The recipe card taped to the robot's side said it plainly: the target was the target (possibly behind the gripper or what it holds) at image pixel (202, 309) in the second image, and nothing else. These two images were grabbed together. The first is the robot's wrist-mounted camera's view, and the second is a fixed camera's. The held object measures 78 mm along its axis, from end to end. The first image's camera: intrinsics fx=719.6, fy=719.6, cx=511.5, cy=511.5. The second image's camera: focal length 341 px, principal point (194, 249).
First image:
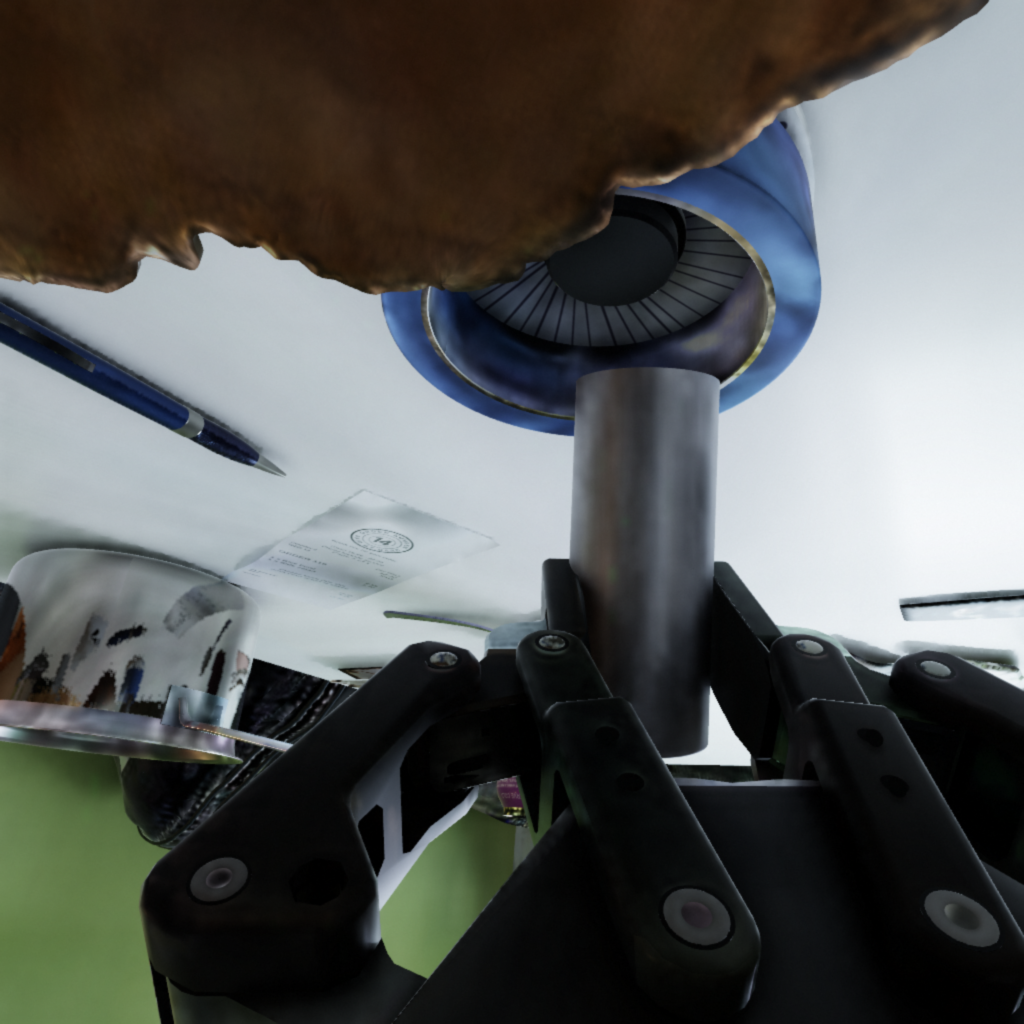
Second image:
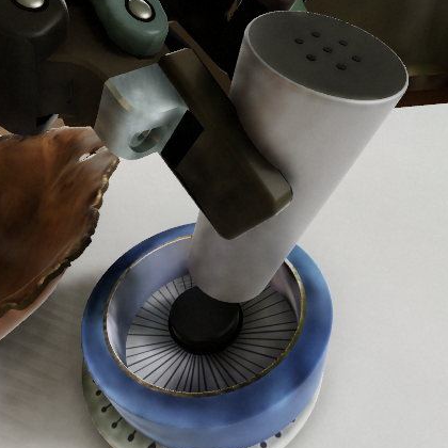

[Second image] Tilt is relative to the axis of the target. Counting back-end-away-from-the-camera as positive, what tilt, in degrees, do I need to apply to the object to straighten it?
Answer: 16 degrees
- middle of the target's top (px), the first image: (611, 264)
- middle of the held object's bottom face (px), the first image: (646, 383)
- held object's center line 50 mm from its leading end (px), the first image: (638, 608)
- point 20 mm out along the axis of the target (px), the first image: (608, 335)
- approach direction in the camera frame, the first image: [0.08, -0.91, 0.41]
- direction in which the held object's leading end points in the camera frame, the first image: [0.04, -1.00, 0.03]
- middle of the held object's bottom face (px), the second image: (228, 263)
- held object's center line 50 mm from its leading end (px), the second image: (275, 164)
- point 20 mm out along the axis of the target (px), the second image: (195, 278)
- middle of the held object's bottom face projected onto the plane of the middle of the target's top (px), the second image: (234, 304)
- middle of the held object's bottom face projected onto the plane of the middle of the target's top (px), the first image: (647, 296)
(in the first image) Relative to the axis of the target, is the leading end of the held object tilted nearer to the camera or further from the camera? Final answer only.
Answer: nearer
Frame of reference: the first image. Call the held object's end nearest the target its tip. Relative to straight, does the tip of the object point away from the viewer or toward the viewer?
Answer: toward
